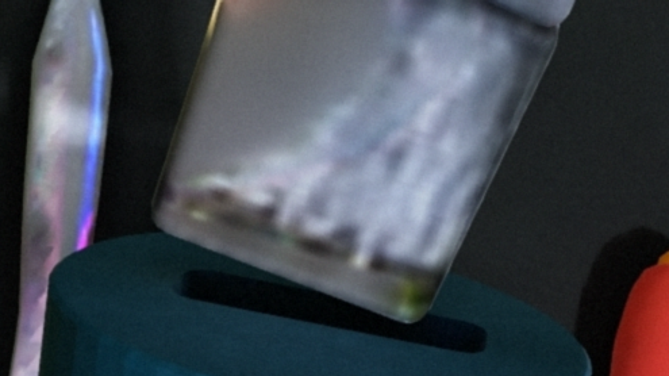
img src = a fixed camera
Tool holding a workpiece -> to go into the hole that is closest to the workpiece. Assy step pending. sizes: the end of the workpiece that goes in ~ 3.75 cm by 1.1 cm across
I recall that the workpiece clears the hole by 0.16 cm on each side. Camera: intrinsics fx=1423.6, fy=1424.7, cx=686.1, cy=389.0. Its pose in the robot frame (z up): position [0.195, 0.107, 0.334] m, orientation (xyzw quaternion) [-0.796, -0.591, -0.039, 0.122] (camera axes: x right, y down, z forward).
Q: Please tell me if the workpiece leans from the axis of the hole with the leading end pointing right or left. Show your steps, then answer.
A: Leading end at (289, 267)
30 mm back along its center line: (367, 72)
If it were straight, that would be at (326, 40)
The difference has a component of 45.9 px right
At about 8.36 px/mm, that's 45.9 / 8.36 = 5.5 mm
Its back end leans asin(5.5 / 30) = 11° that way, so its leading end points left
Answer: Left
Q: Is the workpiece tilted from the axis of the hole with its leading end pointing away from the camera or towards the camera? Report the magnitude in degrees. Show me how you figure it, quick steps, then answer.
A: If it were straight, the workpiece would be seen about 74° from end-on
It's seen about 59° from end-on
Its back end leans 74 - 59 = 15° towards the camera, so its leading end points away from the camera
Answer: Away, 15 deg
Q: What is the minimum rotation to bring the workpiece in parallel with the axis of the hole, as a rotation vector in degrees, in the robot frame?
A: [-2, -16, 11]
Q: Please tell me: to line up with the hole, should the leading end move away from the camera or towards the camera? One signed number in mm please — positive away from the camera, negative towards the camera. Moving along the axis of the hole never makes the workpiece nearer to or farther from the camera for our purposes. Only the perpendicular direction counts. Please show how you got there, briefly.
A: Leading end at (289, 267), hole at (335, 310)
Gap along the axis ≈ 4.2 mm
Pushed straight in, it lands at (284, 297)
Its miss has a component of 4.5 px away from the camera
Scale that way ≈ 2.21 px/mm
Offset = 4.5 / 2.21 = 2.0 mm
Answer: -2.0
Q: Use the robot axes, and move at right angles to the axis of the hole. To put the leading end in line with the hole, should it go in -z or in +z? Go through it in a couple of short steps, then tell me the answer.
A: Move right ≈ 6.7 mm, along [0.41, 0.91, -0.08]
Move away from the camera ≈ -2.0 mm, along [-0.46, 0.13, -0.88]
z: 6.7 × -0.08 + -2.0 × -0.88 = 1.2 mm
Answer: +z
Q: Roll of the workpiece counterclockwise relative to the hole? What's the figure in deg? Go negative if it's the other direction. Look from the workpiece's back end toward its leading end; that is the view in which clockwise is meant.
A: 1
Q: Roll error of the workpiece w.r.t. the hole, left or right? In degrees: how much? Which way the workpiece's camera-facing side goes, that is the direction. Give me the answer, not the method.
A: Right, 1 deg
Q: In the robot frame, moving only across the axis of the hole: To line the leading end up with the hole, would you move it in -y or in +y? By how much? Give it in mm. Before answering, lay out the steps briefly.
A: Move right ≈ 6.7 mm, along [0.41, 0.91, -0.08]
Move away from the camera ≈ -2.0 mm, along [-0.46, 0.13, -0.88]
y: 6.7 × 0.91 + -2.0 × 0.13 = 5.8 mm
Answer: +y, 5.8 mm
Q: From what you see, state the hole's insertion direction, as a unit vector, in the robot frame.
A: [0.78, -0.40, -0.47]
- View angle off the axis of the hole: 73 deg
